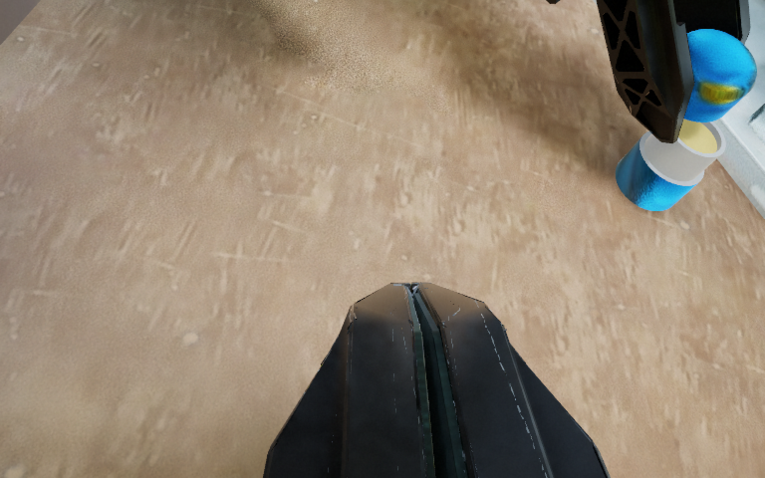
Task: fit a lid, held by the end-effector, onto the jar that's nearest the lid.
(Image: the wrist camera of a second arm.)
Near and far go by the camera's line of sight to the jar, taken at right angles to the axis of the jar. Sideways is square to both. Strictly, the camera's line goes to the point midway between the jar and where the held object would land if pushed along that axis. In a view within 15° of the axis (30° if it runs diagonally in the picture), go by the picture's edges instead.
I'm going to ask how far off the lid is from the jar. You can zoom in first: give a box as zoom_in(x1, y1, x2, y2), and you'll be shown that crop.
zoom_in(605, 30, 765, 190)
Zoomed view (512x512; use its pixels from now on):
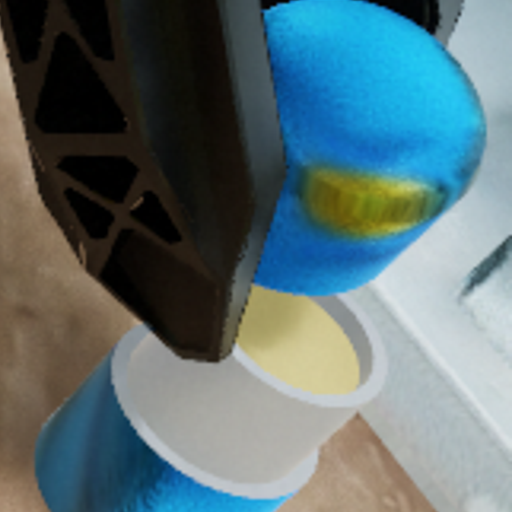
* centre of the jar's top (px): (294, 326)
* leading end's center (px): (275, 191)
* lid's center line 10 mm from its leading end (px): (321, 142)
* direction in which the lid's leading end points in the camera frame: [-0.11, 0.39, 0.92]
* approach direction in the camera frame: [-0.23, 0.51, 0.83]
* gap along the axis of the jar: 12.2 mm
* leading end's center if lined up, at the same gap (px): (357, 264)
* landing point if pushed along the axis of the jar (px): (217, 255)

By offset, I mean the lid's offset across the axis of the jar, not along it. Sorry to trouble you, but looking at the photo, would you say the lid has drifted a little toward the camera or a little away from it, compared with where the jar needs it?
away

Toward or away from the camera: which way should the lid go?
Toward the camera

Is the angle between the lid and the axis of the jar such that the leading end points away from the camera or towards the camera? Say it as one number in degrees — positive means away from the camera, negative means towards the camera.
11

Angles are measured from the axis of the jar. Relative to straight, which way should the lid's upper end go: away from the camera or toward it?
Its upper end should go away from the camera.
